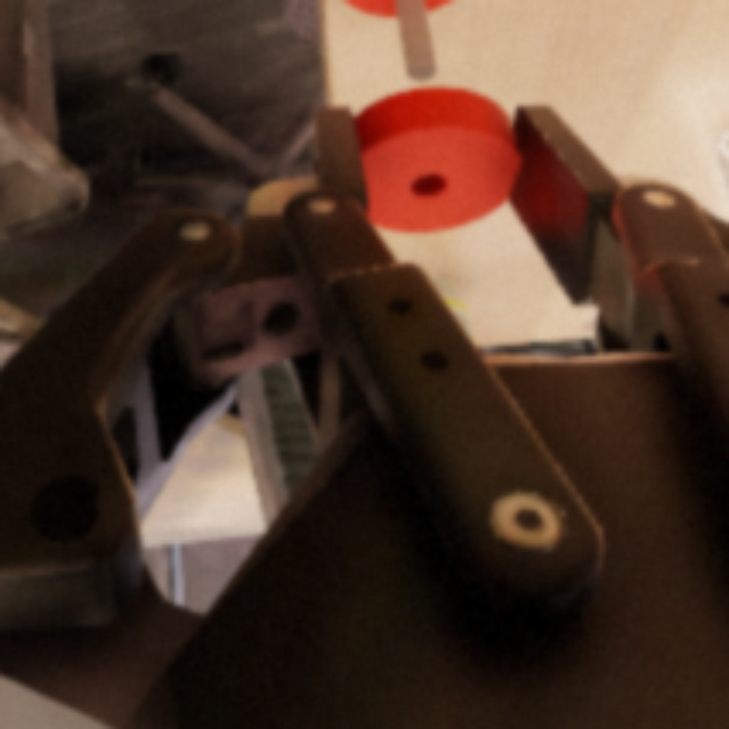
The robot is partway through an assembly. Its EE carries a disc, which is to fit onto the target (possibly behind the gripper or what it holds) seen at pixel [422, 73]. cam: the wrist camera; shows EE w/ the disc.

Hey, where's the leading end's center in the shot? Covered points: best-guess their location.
(424, 144)
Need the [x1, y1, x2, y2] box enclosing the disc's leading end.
[336, 85, 512, 194]
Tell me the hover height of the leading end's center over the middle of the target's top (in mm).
16.4
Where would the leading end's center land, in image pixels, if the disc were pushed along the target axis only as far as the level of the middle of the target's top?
(413, 81)
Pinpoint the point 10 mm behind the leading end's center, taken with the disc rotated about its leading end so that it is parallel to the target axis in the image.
(431, 186)
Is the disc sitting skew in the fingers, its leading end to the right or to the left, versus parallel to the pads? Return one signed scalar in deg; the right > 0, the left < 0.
0
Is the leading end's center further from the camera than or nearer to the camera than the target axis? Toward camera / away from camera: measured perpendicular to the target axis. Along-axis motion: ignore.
Further
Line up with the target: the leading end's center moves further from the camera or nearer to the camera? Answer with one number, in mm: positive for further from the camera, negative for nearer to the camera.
-2.3
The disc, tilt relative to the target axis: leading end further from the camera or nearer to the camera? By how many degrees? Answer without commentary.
7° further
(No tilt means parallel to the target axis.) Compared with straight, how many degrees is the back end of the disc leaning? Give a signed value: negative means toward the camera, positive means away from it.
-7°
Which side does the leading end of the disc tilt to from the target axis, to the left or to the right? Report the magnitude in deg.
1° left
